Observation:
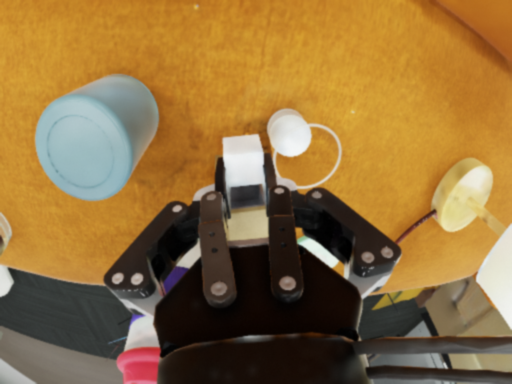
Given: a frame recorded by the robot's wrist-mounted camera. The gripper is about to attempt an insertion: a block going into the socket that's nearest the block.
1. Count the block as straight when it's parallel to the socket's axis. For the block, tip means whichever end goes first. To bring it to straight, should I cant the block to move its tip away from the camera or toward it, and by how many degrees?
Tip toward the camera, 5°

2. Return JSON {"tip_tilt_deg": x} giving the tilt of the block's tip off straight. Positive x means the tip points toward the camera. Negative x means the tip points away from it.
{"tip_tilt_deg": -5}

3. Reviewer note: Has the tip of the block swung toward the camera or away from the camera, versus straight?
The tip has swung 5° away from the camera.

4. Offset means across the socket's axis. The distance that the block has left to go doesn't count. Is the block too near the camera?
Yes

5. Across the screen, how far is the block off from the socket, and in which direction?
1.6 mm to the right

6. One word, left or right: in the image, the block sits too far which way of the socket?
right
